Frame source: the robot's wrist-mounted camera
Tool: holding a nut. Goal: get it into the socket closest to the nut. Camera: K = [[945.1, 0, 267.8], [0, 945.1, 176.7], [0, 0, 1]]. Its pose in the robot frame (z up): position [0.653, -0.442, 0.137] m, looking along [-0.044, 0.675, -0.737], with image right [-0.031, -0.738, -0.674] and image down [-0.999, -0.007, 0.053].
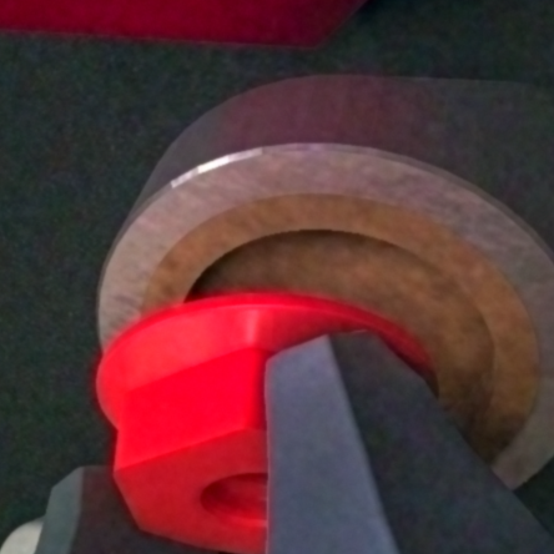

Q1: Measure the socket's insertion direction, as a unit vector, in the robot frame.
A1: [0.47, 0.43, -0.77]
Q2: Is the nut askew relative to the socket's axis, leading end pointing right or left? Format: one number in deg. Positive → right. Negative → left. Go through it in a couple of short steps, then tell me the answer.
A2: Leading end at (267, 387)
10 mm back along its center line: (266, 477)
If it were straight, that would be at (248, 459)
The difference has a component of 20.5 px right
At about 10.19 px/mm, that's 20.5 / 10.19 = 2.0 mm
Its back end leans asin(2.0 / 10) = 12° that way, so its leading end points left
Answer: -12
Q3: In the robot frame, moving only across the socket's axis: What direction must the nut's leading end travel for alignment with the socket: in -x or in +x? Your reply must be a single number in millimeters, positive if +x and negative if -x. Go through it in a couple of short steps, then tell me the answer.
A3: Move right ≈ 6.6 mm, along [-0.24, -0.77, -0.58]
Move away from the camera ≈ 9.8 mm, along [-0.85, 0.46, -0.26]
x: 6.6 × -0.24 + 9.8 × -0.85 = -9.9 mm
Answer: -9.9
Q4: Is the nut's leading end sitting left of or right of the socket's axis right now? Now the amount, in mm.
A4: 6.6 mm left
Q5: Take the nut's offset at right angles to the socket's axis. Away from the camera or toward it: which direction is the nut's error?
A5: Toward the camera.
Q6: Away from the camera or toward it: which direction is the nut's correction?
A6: Away from the camera.
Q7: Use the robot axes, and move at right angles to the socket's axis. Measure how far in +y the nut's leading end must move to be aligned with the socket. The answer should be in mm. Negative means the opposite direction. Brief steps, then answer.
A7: Move right ≈ 6.6 mm, along [-0.24, -0.77, -0.58]
Move away from the camera ≈ 9.8 mm, along [-0.85, 0.46, -0.26]
y: 6.6 × -0.77 + 9.8 × 0.46 = -0.6 mm
Answer: -0.6
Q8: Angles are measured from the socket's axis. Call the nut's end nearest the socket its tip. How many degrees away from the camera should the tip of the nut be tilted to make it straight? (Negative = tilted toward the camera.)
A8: 15°
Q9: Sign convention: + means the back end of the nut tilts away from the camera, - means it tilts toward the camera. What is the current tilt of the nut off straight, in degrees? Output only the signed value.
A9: +15
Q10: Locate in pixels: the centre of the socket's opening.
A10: (332, 362)
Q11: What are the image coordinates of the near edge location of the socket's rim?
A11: (363, 234)
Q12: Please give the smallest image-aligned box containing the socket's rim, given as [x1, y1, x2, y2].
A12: [177, 229, 497, 474]
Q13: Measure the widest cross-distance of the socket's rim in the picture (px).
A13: 323
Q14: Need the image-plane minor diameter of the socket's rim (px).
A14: 240
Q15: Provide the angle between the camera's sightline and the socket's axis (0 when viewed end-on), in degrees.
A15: 43
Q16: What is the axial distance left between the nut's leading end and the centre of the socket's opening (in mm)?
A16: 16.7
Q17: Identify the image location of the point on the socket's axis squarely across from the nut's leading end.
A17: (312, 464)
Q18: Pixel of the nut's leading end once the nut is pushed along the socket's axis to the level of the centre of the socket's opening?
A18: (293, 291)
